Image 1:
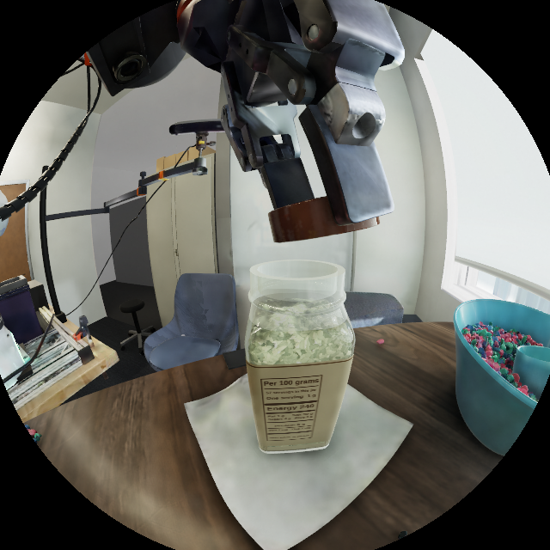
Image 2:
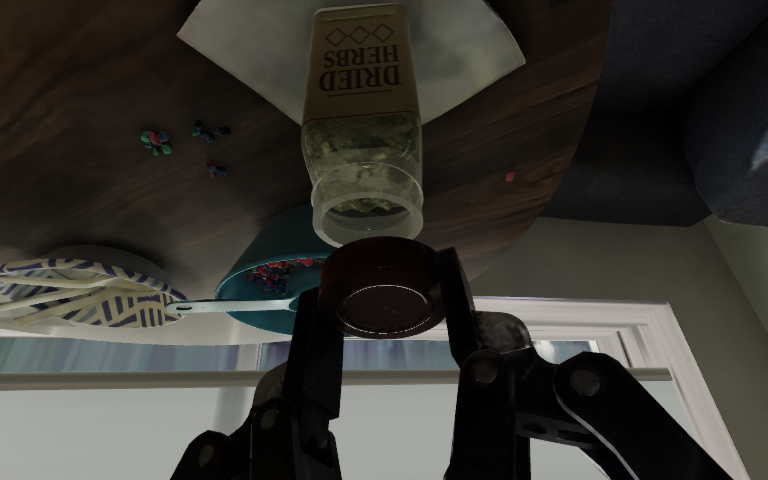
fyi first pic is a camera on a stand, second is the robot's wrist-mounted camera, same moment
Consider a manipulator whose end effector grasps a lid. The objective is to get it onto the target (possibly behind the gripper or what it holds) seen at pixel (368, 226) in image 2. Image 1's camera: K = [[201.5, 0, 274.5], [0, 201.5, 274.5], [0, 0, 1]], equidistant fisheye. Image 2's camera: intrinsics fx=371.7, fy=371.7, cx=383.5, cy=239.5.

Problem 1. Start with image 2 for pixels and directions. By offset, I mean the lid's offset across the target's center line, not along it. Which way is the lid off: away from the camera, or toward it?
away
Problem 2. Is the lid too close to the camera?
No.
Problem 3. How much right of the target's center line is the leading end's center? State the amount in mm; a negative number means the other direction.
5.0
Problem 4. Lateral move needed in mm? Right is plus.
-5.0 mm
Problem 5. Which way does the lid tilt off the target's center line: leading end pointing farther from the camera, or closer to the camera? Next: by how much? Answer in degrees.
farther, 12 degrees
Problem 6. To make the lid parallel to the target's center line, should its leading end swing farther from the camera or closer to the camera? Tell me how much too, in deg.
closer, 12 degrees
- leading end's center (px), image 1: (326, 231)
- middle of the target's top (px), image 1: (297, 267)
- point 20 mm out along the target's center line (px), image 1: (297, 216)
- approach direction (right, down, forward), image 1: [0.02, 0.97, 0.24]
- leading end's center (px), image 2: (384, 278)
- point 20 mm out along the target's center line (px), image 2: (369, 279)
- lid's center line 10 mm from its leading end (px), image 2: (384, 303)
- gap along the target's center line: 14.2 mm
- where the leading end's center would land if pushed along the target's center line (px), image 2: (382, 243)
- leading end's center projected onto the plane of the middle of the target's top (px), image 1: (326, 265)
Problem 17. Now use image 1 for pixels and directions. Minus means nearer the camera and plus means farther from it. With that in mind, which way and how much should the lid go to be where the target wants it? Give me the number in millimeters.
-6.5 mm
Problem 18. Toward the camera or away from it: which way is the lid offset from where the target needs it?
Away
